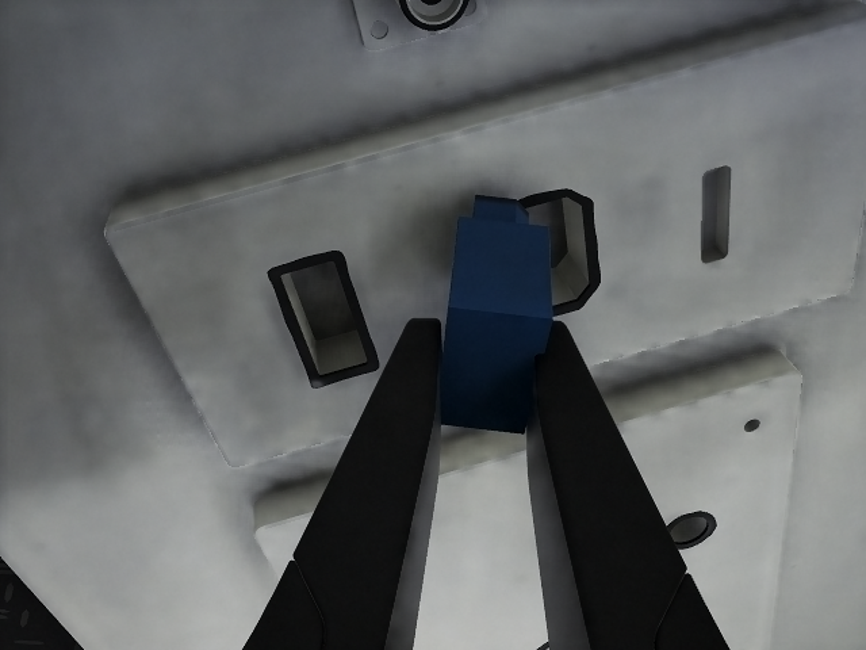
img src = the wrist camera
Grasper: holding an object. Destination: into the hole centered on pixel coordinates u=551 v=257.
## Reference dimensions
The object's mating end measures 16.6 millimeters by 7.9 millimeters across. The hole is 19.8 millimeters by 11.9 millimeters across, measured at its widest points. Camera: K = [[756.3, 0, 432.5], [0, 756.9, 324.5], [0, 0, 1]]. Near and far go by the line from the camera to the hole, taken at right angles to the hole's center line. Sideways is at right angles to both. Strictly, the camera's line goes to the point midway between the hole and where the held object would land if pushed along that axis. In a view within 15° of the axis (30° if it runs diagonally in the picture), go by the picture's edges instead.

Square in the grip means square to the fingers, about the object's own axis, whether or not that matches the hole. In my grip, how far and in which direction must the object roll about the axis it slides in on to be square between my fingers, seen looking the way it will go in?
6° counterclockwise

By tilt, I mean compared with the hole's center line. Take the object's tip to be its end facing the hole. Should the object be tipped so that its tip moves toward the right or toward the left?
Its tip should move toward the left.

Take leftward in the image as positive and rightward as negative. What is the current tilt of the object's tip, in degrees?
-18°

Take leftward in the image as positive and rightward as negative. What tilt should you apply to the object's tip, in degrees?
18°

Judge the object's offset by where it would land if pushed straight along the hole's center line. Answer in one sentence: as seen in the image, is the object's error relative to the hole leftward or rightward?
Its error is leftward.

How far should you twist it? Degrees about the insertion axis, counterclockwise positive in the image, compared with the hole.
+16

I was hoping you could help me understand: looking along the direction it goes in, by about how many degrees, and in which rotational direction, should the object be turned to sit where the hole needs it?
16° counterclockwise

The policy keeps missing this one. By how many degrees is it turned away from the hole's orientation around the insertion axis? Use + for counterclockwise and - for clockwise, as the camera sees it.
-16°

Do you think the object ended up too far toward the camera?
Yes

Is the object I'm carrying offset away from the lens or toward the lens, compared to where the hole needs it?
It's offset toward the lens.
